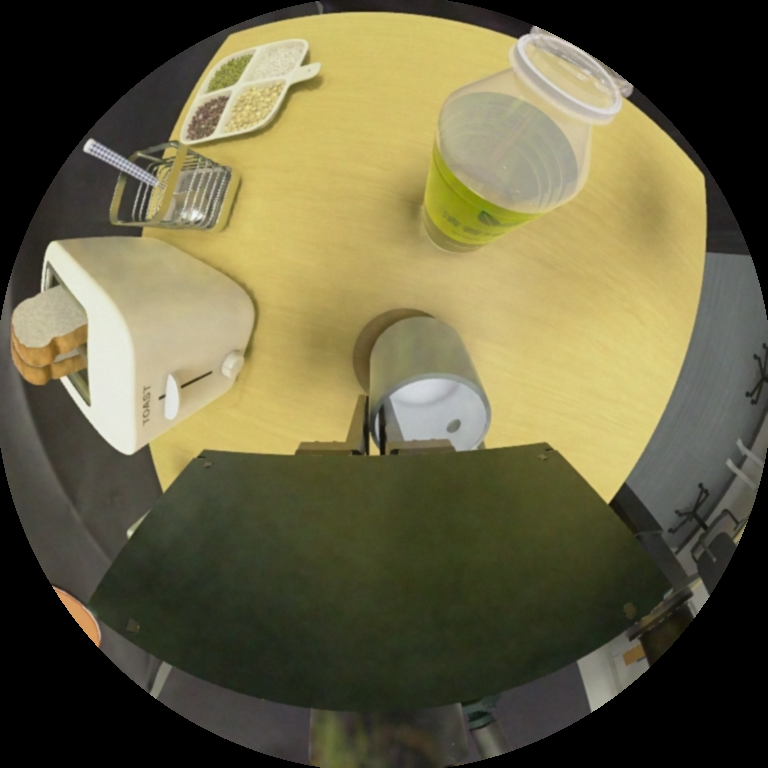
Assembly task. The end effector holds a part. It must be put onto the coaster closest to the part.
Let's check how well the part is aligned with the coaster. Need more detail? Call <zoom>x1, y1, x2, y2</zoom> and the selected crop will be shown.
<zoom>330, 250, 550, 470</zoom>
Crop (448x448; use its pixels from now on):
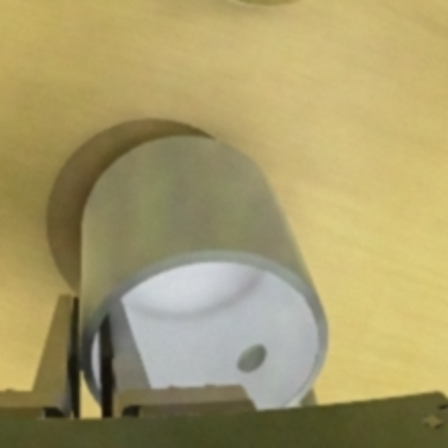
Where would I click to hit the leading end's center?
(182, 230)
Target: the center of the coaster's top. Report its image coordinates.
(152, 228)
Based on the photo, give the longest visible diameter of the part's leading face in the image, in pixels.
197 px
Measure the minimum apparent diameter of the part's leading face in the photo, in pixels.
176 px
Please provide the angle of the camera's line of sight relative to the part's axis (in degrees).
27°
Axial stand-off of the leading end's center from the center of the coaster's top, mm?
Hard to tell from this far: roughly 0 to 23 mm. A closer look would help.
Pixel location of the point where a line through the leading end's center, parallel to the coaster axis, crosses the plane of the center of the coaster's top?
(181, 224)
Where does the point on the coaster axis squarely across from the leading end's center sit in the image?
(152, 234)
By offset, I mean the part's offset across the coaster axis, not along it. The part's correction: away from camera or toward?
Away from the camera.
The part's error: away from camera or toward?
Toward the camera.
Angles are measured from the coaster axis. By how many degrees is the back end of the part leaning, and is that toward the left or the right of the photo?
3°, toward the right.
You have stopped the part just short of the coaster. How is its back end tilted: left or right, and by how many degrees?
Right, 3°
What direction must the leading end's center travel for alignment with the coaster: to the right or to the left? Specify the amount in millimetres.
Left, 13.6 mm
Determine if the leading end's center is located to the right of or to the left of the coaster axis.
Right
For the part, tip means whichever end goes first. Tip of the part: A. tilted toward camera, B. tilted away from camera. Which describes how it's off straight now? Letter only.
A
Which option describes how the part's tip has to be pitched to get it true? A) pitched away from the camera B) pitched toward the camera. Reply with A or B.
A
